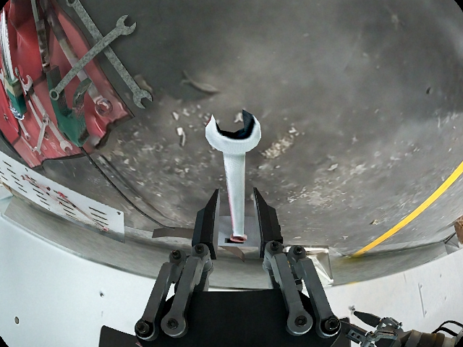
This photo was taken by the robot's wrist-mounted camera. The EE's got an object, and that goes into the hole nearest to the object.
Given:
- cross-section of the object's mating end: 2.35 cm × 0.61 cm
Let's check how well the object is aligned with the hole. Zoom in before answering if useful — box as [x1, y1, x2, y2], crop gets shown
[190, 180, 290, 280]
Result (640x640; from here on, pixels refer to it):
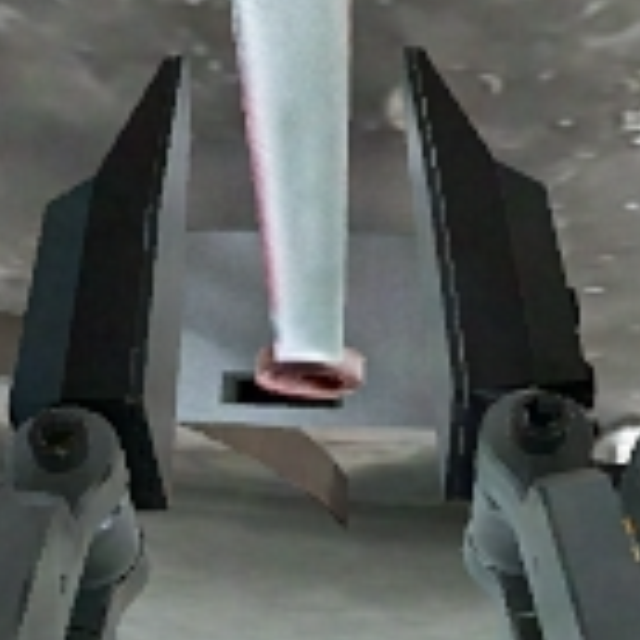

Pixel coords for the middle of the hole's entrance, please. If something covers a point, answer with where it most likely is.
[281, 390]

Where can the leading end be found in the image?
[311, 384]

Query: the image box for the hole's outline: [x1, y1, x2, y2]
[229, 374, 333, 406]

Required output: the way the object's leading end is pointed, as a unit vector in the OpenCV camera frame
[0.05, 0.59, 0.81]

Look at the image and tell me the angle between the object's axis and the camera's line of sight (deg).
16

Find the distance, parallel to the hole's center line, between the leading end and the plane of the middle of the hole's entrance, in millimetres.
Hard to tell from nearly end-on: probably 0 to 12 mm. A side view would settle it.

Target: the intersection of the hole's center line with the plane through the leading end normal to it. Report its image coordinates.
[279, 389]

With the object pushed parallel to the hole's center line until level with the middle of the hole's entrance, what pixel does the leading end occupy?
[312, 385]

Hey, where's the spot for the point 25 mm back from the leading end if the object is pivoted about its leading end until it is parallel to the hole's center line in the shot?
[305, 378]

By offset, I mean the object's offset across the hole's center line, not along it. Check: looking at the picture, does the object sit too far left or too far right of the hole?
Too far right

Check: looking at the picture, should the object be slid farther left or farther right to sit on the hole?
Farther left

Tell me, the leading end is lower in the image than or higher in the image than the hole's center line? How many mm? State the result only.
1.1 mm higher

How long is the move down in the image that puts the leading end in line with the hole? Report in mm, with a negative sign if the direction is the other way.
1.1

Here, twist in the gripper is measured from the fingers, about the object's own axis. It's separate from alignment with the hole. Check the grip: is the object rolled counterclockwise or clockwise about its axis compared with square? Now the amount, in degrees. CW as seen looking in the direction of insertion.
5° clockwise

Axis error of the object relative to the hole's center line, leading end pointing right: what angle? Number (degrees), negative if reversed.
-2

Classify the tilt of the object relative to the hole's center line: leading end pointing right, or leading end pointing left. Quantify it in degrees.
2° left

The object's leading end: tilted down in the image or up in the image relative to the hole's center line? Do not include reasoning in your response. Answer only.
Down

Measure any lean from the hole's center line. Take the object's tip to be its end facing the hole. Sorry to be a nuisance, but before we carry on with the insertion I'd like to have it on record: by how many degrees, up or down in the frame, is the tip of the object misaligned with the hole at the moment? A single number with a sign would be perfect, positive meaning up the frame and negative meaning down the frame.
-13°
